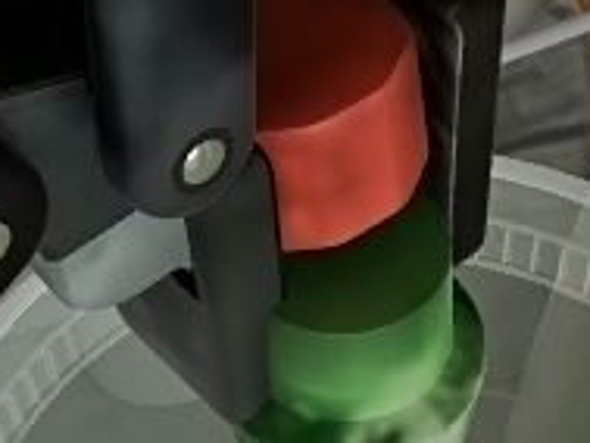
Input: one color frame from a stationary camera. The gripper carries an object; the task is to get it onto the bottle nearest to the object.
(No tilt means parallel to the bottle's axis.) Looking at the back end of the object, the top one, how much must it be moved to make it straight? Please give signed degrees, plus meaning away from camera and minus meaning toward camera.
-6°
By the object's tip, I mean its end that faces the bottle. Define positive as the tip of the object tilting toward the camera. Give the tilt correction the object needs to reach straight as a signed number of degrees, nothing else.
-6
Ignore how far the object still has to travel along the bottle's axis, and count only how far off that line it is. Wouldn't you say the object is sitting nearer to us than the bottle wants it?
No
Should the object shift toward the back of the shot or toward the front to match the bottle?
Toward the front
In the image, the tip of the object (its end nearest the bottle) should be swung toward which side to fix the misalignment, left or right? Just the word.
left
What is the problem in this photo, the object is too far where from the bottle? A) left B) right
A
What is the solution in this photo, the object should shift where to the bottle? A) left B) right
B
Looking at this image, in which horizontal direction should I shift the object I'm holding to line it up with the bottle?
To the right.
